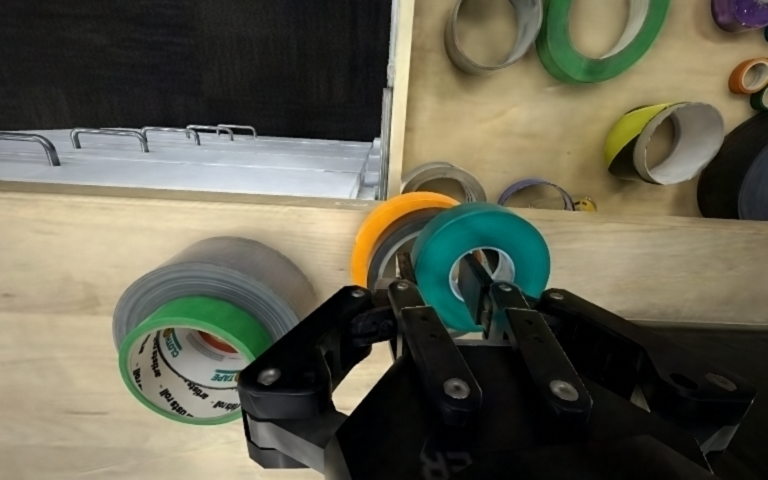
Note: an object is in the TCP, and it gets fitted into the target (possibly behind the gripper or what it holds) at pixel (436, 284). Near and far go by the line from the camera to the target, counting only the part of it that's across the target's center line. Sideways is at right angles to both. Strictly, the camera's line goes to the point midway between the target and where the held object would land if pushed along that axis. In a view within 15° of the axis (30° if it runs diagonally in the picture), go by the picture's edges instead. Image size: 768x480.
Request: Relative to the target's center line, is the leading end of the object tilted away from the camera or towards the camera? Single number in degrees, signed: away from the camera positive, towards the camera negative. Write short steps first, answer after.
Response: Leading end at [471, 261]
10 mm back along its center line: [476, 268]
If it were straight, that would be at [476, 268]
The difference has a component of 0.0 px towards the camera
At about 1.55 px/mm, that's 0.0 / 1.55 = 0.0 mm
Its back end leans asin(0.0 / 10) = 0° that way
Answer: 0
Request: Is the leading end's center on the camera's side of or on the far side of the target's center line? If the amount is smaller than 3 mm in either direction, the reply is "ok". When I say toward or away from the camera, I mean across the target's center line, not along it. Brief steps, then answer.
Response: Leading end at [471, 261], target at [436, 284]
Gap along the axis ≈ 15.9 mm
Pushed straight in, it lands at [464, 250]
Its miss has a component of 20.0 px towards the camera
Scale that way ≈ 1.35 px/mm
Offset = 20.0 / 1.35 = 14.8 mm
Answer: Camera's side
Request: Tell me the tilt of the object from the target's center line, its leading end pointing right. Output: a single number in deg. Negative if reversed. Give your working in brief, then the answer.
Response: Leading end at [471, 261]
10 mm back along its center line: [476, 268]
If it were straight, that would be at [476, 268]
The difference has a component of 0.2 px right
At about 1.82 px/mm, that's 0.2 / 1.82 = 0.1 mm
Its back end leans asin(0.1 / 10) = 1° that way, so its leading end points left
Answer: -1
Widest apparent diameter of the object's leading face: 126 px
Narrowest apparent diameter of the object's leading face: 108 px
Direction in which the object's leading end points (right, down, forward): [-0.01, -0.36, 0.93]
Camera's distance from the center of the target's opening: 21.1 cm
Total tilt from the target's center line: 1°
